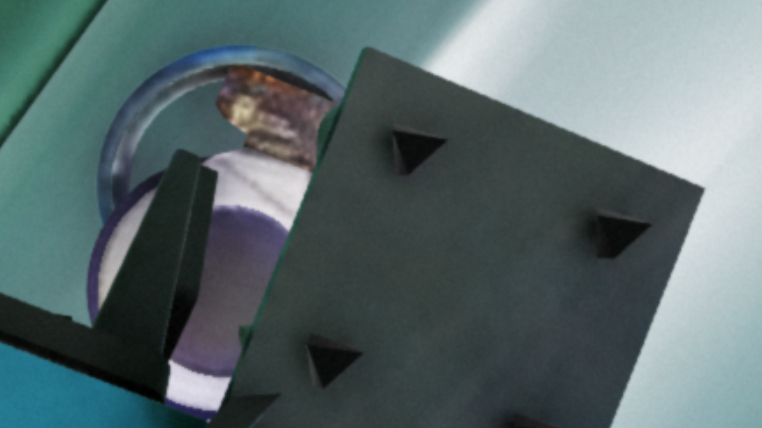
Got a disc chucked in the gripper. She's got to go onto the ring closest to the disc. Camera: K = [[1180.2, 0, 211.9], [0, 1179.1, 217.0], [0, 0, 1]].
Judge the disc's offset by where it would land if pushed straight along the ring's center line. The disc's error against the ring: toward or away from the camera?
Away

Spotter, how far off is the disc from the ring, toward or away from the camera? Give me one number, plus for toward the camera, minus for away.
-4.1 mm

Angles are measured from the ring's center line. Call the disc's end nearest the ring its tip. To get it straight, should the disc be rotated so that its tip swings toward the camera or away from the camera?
Toward the camera

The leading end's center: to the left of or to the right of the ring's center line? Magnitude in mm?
0.9 mm left
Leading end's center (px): (240, 249)
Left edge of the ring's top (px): (96, 204)
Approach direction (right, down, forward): [-0.01, -0.35, 0.94]
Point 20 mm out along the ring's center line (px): (244, 234)
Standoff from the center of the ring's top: 15.8 mm
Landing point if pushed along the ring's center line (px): (237, 215)
